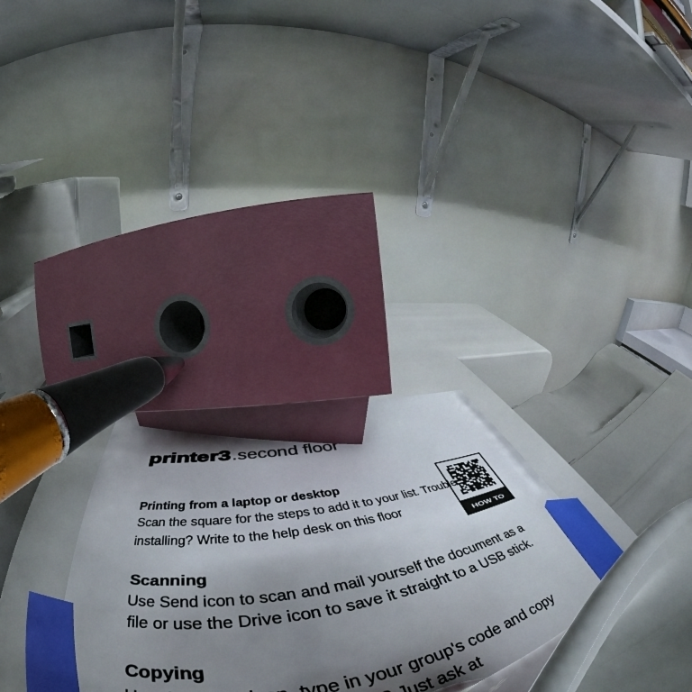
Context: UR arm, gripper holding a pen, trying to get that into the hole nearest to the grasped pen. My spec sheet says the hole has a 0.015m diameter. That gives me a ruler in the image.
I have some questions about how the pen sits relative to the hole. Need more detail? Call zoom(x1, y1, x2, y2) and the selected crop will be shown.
zoom(80, 250, 300, 470)
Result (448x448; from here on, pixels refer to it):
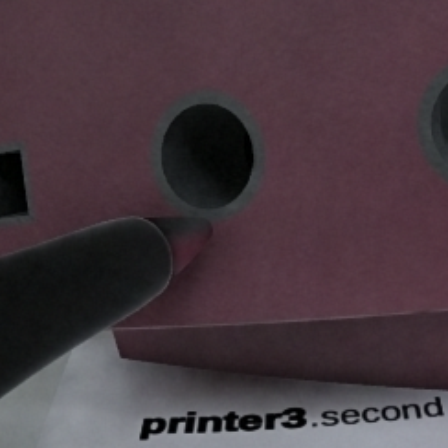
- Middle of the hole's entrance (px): (205, 156)
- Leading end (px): (202, 229)
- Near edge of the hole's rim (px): (251, 143)
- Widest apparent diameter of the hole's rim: 106 px
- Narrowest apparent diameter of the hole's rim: 92 px
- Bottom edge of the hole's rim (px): (218, 208)
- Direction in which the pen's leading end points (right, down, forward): [-0.02, -0.14, 0.99]
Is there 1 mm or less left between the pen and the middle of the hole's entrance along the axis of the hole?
Yes
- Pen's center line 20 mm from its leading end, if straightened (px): (130, 256)
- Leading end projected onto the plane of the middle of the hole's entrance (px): (204, 228)
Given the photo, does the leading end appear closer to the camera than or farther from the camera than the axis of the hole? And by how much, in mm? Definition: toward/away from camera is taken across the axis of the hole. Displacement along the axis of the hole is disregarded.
3 mm farther
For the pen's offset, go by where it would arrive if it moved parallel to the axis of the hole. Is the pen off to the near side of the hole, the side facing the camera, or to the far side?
far
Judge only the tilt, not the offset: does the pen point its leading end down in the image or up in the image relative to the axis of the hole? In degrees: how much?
1 degree up
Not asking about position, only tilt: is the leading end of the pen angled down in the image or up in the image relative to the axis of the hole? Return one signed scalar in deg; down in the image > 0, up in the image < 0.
-1
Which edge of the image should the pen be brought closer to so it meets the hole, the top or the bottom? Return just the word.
top
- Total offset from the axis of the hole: 10 mm
